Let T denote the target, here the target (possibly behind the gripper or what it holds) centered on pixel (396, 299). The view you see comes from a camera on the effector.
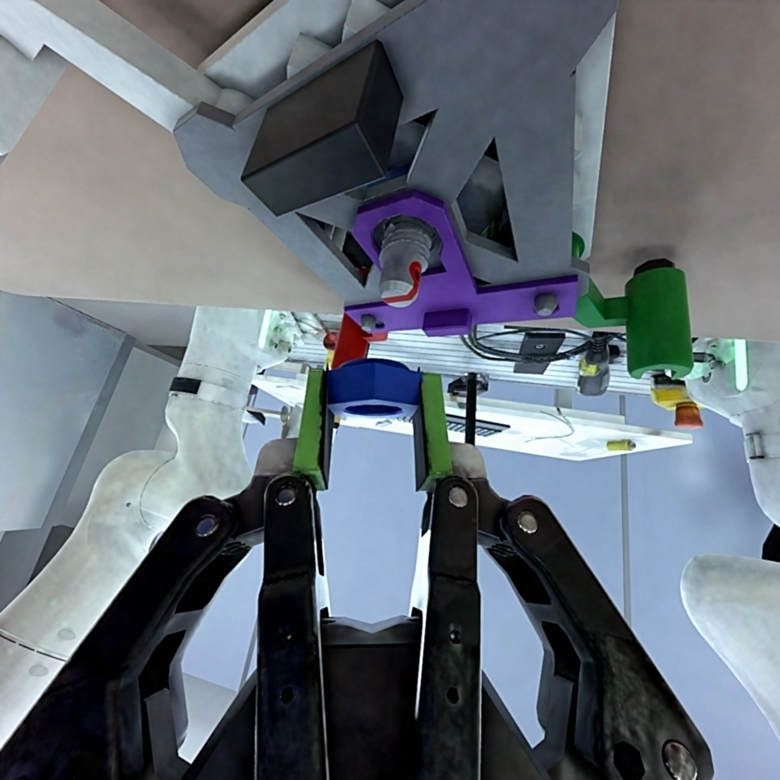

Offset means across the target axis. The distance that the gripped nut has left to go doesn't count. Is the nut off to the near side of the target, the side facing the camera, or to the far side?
far
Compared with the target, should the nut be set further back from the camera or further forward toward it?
Further forward
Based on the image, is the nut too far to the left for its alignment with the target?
Yes
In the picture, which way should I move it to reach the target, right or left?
right
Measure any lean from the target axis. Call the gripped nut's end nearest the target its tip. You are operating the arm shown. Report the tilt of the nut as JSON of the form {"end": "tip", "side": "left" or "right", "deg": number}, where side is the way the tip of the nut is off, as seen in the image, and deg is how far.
{"end": "tip", "side": "left", "deg": 10}
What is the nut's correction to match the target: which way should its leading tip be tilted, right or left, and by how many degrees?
Right, 10 degrees
